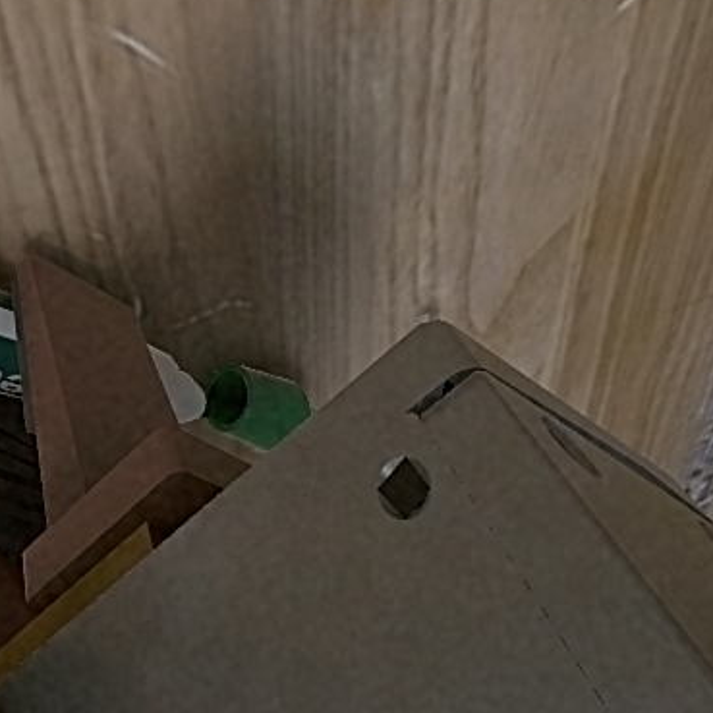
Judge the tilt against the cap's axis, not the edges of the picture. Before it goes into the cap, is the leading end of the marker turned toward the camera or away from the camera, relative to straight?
away
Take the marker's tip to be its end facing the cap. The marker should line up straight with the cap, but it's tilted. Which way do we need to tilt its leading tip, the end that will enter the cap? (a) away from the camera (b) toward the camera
b
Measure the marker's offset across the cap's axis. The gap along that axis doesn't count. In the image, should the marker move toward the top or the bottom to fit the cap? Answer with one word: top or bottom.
top
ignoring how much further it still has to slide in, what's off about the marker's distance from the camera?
it's too far
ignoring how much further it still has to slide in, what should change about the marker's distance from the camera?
make it closer
